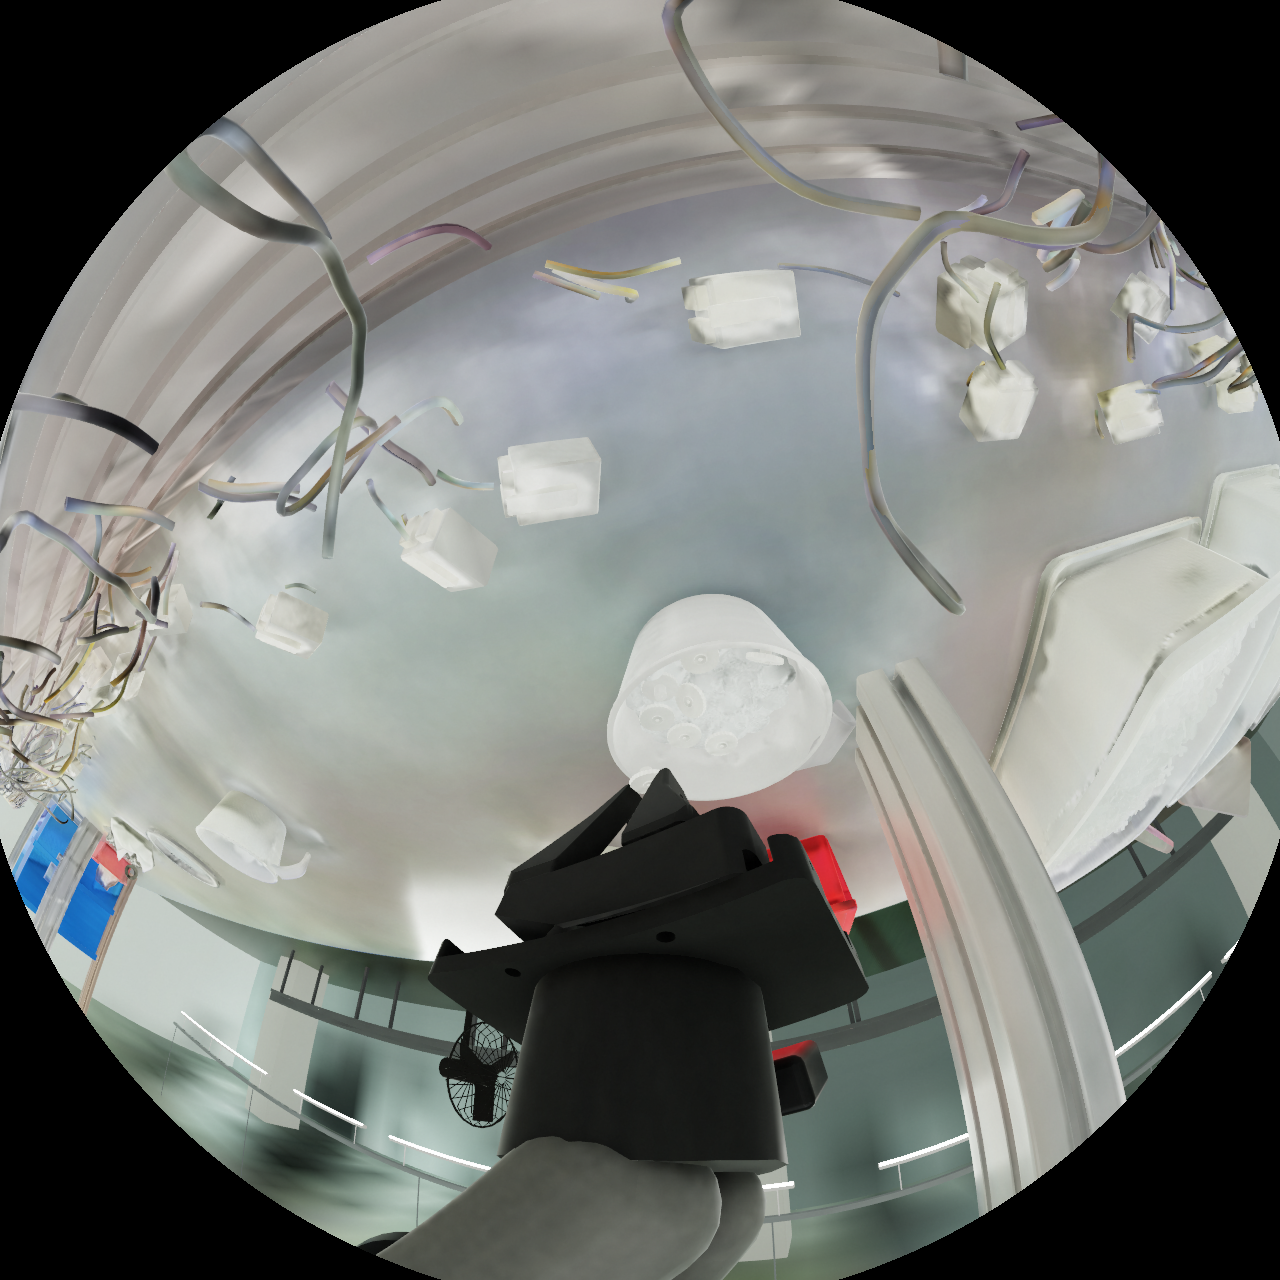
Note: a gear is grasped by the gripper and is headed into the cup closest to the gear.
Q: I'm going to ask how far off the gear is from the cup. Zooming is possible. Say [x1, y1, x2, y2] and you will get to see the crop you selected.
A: [480, 530, 1020, 1070]
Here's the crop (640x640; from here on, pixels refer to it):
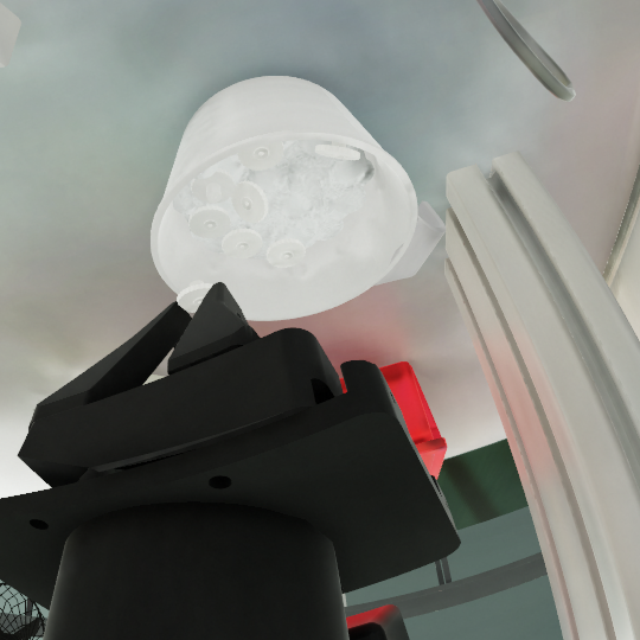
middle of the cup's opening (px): [287, 244]
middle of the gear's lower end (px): [196, 284]
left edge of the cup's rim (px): [159, 258]
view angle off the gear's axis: 57 deg
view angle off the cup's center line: 49 deg
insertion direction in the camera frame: [-0.02, -0.58, 0.81]
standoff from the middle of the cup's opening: 3.6 mm
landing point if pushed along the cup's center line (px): [196, 276]
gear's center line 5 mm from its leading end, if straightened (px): [196, 295]

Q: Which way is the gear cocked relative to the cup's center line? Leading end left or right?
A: left

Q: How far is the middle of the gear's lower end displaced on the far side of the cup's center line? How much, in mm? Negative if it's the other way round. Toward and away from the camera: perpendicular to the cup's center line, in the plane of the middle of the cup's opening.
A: 11.7

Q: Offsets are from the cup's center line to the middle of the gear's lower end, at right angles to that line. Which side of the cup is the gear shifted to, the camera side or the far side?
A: The far side, 11.7 mm.
